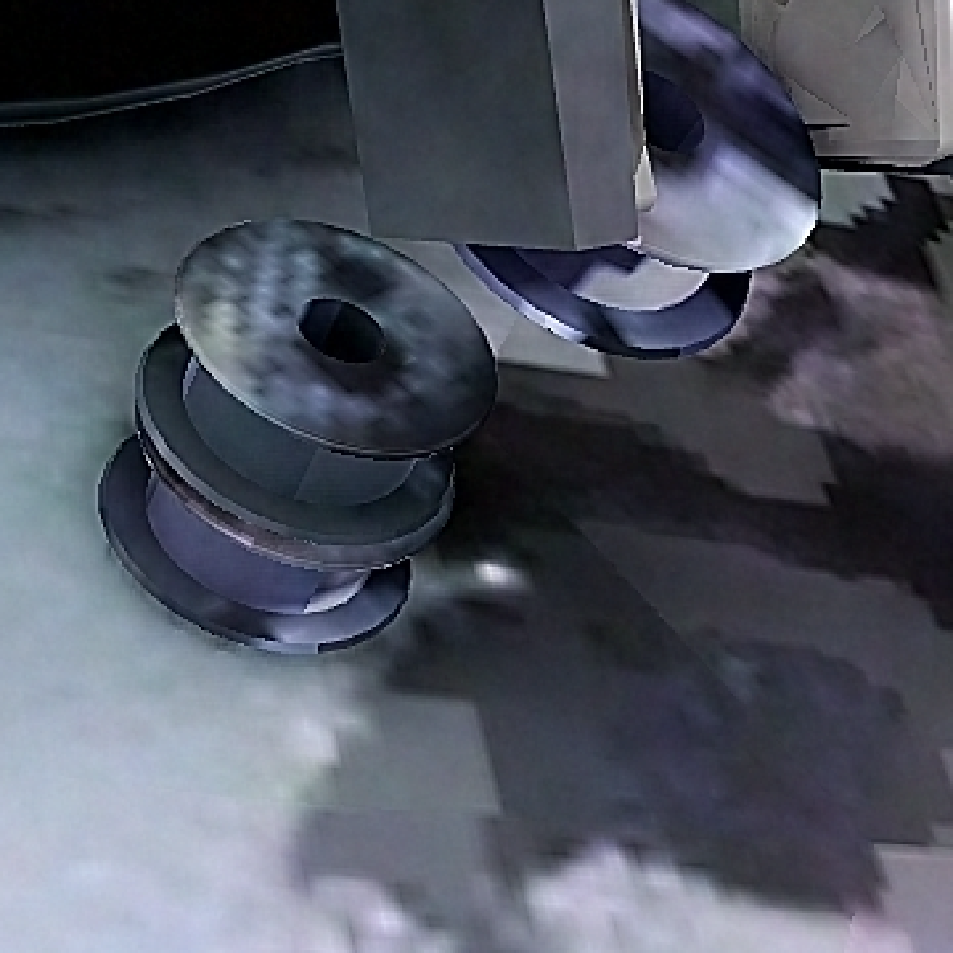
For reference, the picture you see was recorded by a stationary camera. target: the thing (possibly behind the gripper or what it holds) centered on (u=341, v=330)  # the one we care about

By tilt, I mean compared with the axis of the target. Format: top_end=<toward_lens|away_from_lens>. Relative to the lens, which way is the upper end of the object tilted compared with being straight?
top_end=toward_lens
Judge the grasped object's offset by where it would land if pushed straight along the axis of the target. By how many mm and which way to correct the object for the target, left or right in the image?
10 mm left
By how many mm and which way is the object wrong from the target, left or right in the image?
10 mm right
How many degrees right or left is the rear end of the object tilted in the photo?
7° right.
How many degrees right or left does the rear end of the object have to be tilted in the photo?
7° left.
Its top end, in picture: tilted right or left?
right
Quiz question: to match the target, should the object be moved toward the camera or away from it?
Away from it
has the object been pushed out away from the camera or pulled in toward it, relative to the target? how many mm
pulled in toward the camera, 10 mm
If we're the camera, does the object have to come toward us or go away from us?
away from us
